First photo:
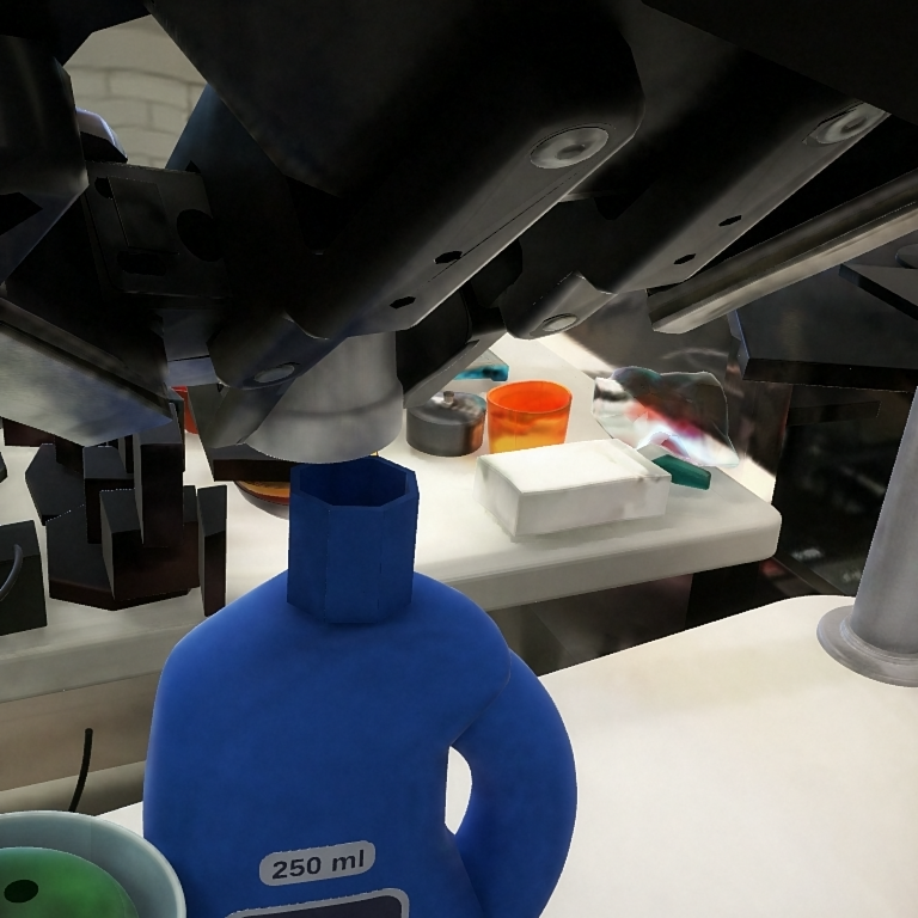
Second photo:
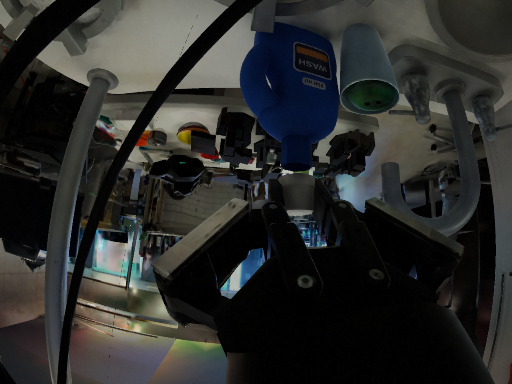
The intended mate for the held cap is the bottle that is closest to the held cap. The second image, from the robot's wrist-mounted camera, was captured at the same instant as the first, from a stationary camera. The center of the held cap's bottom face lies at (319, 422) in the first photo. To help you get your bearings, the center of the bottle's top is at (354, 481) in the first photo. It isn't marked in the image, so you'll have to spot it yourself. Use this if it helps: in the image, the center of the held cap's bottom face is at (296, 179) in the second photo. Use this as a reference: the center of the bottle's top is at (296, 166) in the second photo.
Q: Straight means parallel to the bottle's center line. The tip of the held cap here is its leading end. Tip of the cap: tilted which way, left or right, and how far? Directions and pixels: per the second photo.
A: 4.4° to the left

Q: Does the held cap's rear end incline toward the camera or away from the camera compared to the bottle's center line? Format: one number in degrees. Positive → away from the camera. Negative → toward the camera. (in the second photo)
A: -3.3

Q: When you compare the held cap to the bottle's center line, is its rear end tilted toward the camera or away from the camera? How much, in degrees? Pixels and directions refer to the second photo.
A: 3.3° toward

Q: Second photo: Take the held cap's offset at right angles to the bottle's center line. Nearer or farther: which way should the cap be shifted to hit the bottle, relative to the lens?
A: Nearer

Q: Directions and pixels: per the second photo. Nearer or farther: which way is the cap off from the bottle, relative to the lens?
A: Farther

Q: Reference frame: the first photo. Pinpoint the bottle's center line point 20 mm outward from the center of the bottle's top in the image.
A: (361, 353)

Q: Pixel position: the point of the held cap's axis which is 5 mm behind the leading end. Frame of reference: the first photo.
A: (318, 393)

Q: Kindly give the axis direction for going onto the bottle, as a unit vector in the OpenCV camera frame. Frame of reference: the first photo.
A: [-0.09, 0.91, 0.42]

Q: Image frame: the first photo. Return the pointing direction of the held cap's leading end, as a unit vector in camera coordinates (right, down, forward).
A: [-0.06, 0.86, 0.50]

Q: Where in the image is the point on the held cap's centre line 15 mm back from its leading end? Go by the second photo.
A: (297, 201)

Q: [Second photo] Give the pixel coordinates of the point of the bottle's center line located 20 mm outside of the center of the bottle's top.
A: (295, 197)

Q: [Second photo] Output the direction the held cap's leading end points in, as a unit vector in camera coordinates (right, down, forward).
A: [0.00, -0.96, 0.30]

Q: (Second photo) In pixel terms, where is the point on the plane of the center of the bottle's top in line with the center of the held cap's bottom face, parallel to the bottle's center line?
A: (296, 171)

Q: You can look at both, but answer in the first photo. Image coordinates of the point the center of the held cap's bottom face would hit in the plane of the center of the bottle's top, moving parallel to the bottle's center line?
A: (317, 455)

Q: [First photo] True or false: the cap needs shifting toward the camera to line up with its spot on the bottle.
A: True

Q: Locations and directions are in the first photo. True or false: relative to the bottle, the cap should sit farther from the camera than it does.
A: False
